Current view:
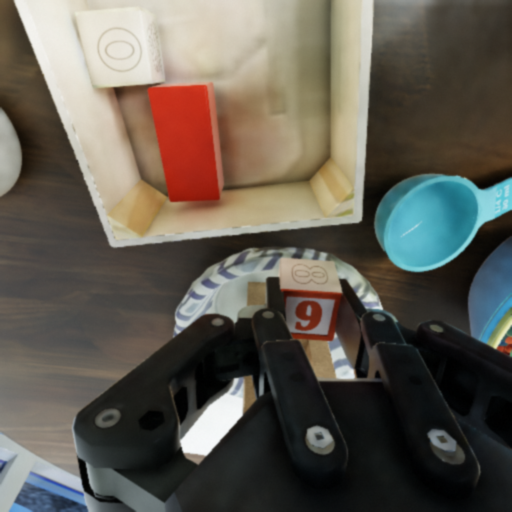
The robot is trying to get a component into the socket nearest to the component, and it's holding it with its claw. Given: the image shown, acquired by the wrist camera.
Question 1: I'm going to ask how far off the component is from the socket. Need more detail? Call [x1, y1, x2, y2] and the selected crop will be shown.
[180, 250, 380, 450]
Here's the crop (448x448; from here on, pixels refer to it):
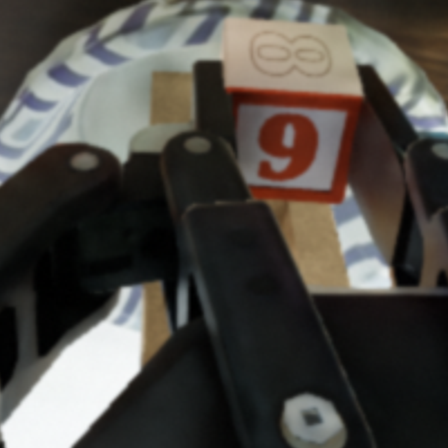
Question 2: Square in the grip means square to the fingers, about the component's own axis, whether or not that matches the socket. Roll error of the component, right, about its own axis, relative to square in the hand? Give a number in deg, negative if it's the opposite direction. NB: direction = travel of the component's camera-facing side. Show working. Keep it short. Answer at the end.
Across its leading end, its midline runs from (213, 151) to (334, 160)
Square in the fingers, that would run from (214, 153) to (334, 158)
So it's rolled about 3° left
So: -3
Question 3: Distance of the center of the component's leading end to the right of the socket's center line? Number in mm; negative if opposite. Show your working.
Leading end at (274, 155), socket at (239, 240)
Gap along the axis ≈ 32.8 mm
Pushed straight in, it lands at (257, 251)
Its miss has a component of 19.7 px right
Scale that way ≈ 3.87 px/mm
Offset = 19.7 / 3.87 = 5.1 mm
So: 5.1
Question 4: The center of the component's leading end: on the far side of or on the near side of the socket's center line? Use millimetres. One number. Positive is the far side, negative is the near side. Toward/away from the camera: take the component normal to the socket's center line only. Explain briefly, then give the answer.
Leading end at (274, 155), socket at (239, 240)
Gap along the axis ≈ 32.8 mm
Pushed straight in, it lands at (257, 251)
Its miss has a component of 6.7 px to the near side
Scale that way ≈ 2.94 px/mm
Offset = 6.7 / 2.94 = 2.3 mm
So: -2.3
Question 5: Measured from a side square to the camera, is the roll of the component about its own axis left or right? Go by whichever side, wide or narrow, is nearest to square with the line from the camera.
Right
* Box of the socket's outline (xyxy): [182, 195, 305, 291]
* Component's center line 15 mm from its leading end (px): (282, 105)
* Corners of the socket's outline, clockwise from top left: (182, 195), (287, 200), (305, 291), (183, 286)
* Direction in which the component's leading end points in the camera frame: [-0.04, 0.86, 0.51]
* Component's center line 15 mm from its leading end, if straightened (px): (282, 105)
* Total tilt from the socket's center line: 1 deg
